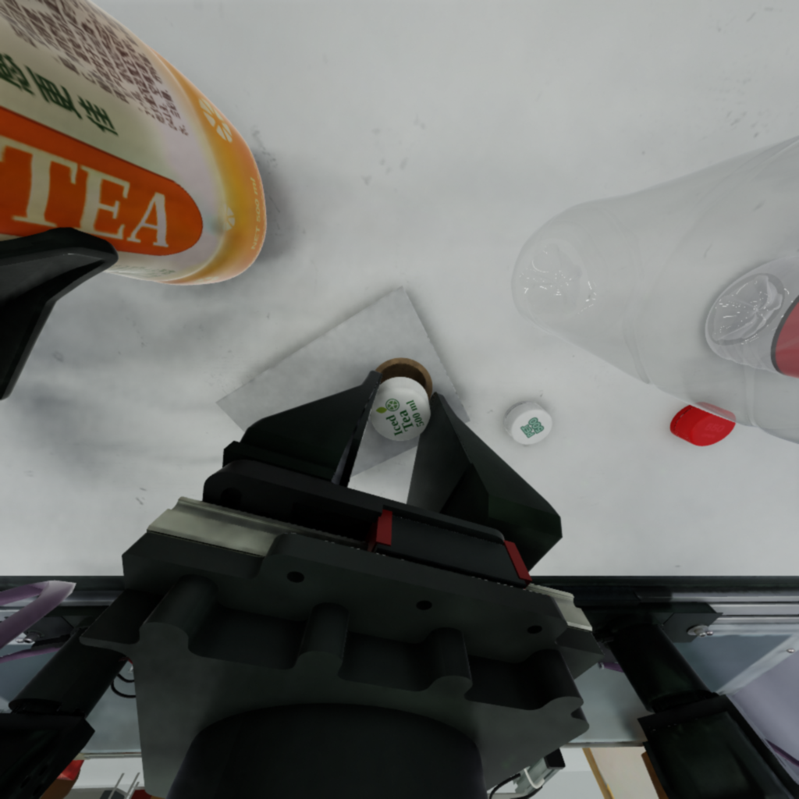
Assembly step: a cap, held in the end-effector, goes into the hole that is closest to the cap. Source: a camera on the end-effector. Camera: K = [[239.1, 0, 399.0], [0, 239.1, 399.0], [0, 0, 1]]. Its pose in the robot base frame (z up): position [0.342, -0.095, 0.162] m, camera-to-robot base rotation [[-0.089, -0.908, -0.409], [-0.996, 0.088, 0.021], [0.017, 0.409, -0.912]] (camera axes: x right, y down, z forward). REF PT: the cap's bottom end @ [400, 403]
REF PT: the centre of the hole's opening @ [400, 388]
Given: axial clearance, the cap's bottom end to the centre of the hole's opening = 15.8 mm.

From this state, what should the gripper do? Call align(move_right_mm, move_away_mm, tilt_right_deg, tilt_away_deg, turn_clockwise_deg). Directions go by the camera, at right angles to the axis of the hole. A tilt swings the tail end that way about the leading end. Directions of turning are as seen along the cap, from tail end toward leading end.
align(0.7, -2.2, 2, 1, 0)

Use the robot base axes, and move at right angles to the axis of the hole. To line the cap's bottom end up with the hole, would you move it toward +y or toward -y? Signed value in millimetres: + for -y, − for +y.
0.8

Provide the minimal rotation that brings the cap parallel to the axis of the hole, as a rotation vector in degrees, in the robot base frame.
[2, -1, 0]

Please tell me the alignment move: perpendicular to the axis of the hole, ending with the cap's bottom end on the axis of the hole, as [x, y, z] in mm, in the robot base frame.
[2.2, -0.8, 0.0]

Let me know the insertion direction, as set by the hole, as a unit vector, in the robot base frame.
[0.00, 0.00, -1.00]
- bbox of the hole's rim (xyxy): [374, 363, 426, 412]
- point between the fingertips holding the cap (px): [399, 408]
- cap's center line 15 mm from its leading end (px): [400, 416]
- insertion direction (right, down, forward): [-0.02, -0.41, 0.91]
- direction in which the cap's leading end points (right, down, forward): [0.01, -0.40, 0.92]
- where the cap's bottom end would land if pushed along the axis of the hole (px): [399, 392]
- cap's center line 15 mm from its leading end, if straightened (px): [401, 416]
